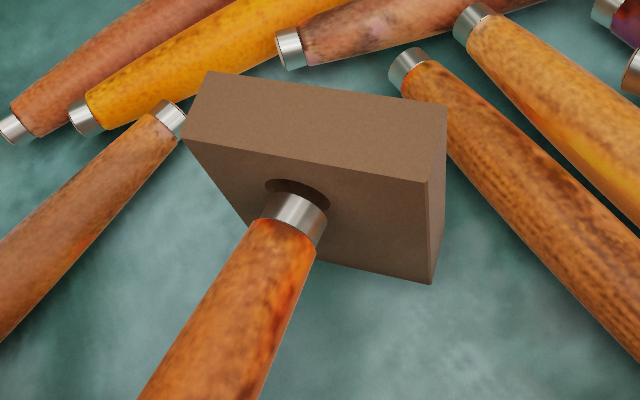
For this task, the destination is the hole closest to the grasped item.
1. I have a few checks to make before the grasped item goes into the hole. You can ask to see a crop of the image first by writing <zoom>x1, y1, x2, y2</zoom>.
<zoom>140, 100, 440, 400</zoom>
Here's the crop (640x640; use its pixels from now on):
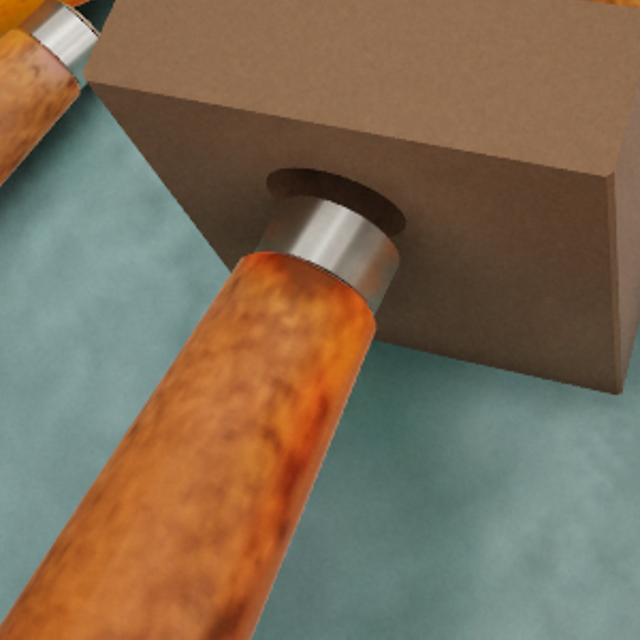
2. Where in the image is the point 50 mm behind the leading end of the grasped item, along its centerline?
(159, 579)
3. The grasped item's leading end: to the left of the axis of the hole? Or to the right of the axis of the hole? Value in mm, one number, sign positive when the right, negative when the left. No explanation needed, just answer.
2.0
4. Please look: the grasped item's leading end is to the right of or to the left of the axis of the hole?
right
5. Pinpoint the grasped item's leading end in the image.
(344, 226)
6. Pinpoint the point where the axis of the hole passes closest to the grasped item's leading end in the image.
(329, 222)
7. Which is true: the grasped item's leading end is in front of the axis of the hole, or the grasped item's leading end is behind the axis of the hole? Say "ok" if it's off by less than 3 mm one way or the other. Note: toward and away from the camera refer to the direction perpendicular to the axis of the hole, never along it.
ok
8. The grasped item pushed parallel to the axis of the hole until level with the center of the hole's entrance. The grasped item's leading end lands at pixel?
(350, 207)
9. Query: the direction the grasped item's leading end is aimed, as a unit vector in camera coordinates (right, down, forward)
[0.41, -0.80, 0.43]
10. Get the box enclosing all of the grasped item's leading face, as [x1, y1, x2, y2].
[286, 186, 404, 263]
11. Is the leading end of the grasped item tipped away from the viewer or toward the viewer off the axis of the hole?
away
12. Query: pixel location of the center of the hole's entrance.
(335, 204)
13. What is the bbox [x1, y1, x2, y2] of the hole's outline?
[266, 167, 406, 237]
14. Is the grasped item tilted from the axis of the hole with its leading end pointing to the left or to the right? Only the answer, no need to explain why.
right
